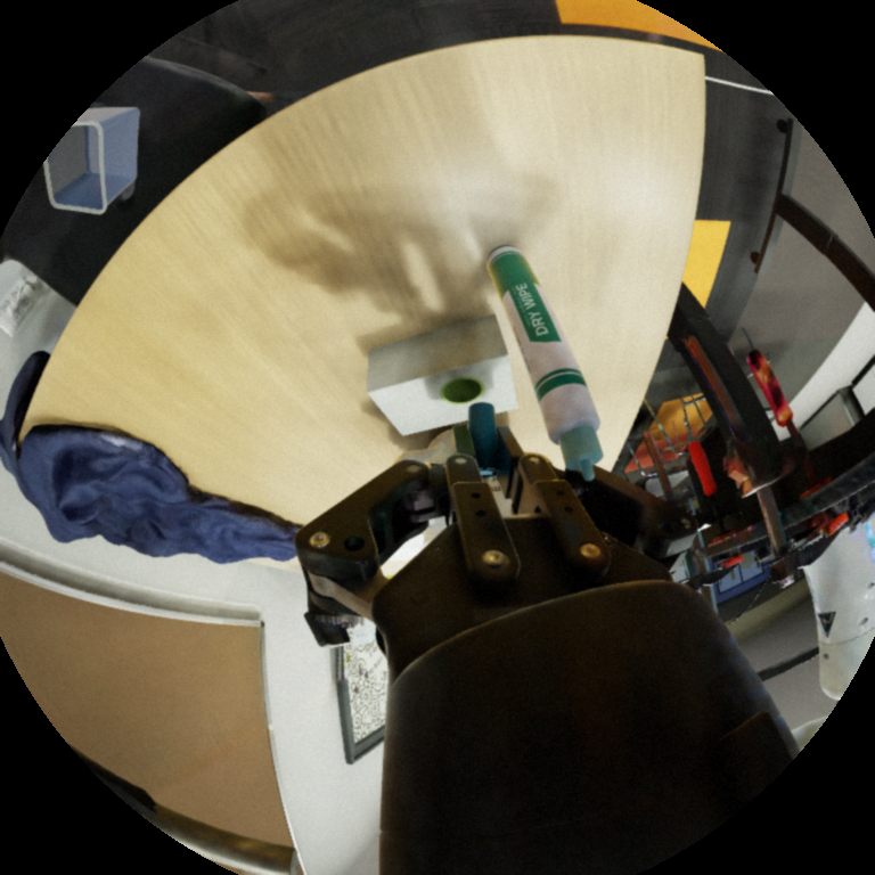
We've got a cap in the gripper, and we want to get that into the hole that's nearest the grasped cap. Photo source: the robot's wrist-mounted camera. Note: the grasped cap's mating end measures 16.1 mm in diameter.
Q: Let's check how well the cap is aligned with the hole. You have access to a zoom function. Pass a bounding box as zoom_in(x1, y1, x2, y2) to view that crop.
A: zoom_in(410, 340, 550, 480)
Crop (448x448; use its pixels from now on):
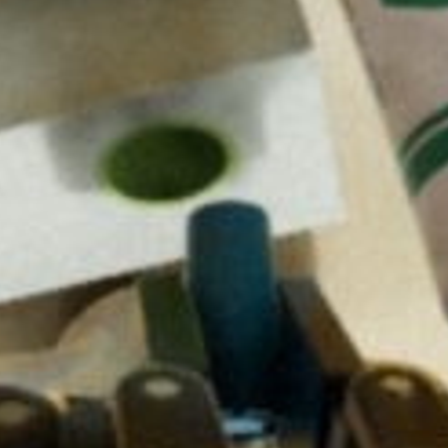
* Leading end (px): (228, 218)
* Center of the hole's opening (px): (167, 166)
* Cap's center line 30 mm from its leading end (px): (233, 394)
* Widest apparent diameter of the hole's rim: 124 px
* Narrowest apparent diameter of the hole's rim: 74 px
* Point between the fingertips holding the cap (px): (220, 331)
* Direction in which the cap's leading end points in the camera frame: [0.02, -0.93, 0.36]
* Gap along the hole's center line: 11 mm
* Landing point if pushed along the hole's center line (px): (217, 164)
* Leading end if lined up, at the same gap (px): (176, 220)
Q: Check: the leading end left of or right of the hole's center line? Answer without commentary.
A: Right
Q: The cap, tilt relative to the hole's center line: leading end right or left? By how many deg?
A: Right, 8 deg
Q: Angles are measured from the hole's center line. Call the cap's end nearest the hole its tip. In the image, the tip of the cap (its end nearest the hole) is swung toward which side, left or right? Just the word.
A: right
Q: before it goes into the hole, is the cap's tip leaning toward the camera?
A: yes
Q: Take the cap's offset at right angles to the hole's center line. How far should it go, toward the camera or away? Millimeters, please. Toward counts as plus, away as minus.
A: +2 mm
